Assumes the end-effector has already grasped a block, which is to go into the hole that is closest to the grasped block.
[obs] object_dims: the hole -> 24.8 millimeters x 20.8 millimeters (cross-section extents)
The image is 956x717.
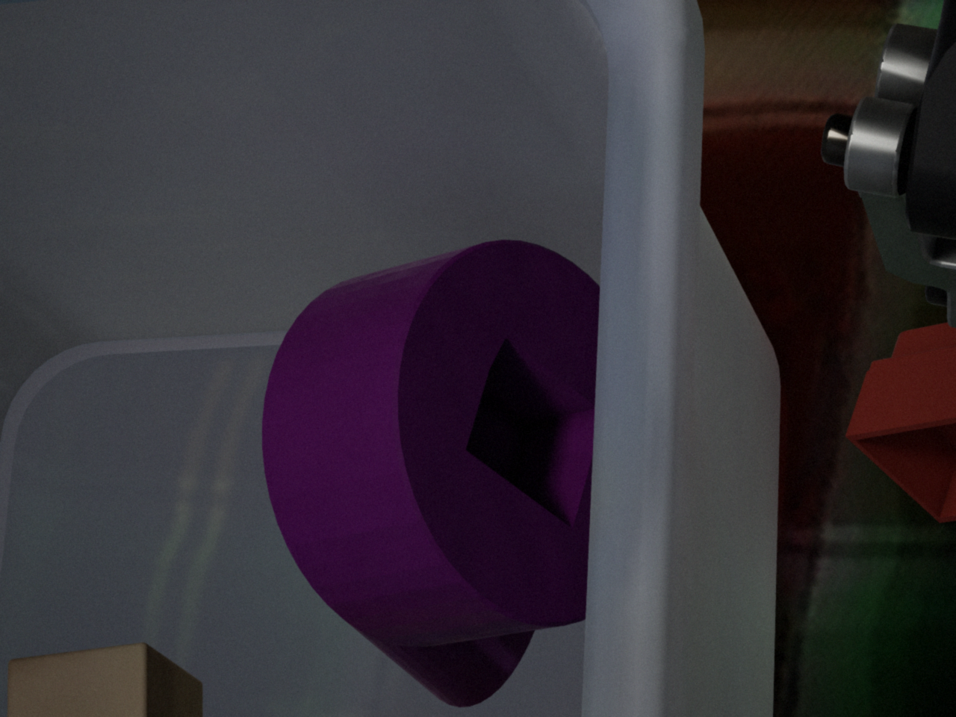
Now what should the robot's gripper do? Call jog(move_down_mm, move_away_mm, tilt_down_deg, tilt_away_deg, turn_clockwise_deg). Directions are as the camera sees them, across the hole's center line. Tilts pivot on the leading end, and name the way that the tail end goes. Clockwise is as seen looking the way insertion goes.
jog(-10.2, -11.7, -1, 2, -4)
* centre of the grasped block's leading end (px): (910, 426)
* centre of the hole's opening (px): (536, 431)
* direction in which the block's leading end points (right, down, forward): [-0.68, 0.15, 0.72]

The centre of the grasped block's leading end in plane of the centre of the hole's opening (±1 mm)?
no
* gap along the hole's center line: 61 mm
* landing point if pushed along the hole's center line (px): (599, 485)
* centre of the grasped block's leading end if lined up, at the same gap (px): (847, 365)
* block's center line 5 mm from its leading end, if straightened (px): (938, 420)
